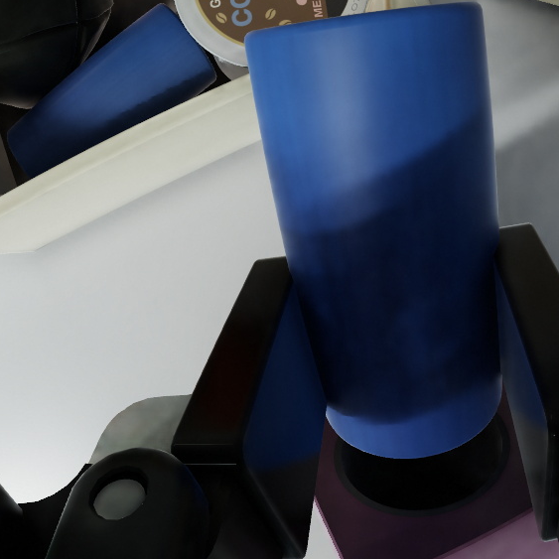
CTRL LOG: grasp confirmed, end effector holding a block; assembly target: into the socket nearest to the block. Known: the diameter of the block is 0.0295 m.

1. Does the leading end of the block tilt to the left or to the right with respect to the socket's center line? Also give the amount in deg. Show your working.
Leading end at [412, 394]
50 mm back along its center line: [372, 92]
If it were straight, that would be at [371, 92]
The difference has a component of 0.9 px to the right
At about 7.93 px/mm, that's 0.9 / 7.93 = 0.1 mm
Its rear end leans asin(0.1 / 50) = 0° that way
Answer: 0°
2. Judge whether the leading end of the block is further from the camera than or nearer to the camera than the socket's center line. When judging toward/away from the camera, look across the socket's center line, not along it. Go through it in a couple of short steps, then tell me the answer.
Leading end at [412, 394], socket at [421, 445]
Gap along the axis ≈ 15.9 mm
Pushed straight in, it lands at [420, 454]
Its miss has a component of 8.6 px nearer to the camera
Scale that way ≈ 3.88 px/mm
Offset = 8.6 / 3.88 = 2.2 mm
Answer: nearer
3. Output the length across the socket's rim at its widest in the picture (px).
162
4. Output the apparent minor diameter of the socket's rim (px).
116
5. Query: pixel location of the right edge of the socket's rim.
[500, 432]
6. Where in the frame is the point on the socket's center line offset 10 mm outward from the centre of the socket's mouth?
[416, 409]
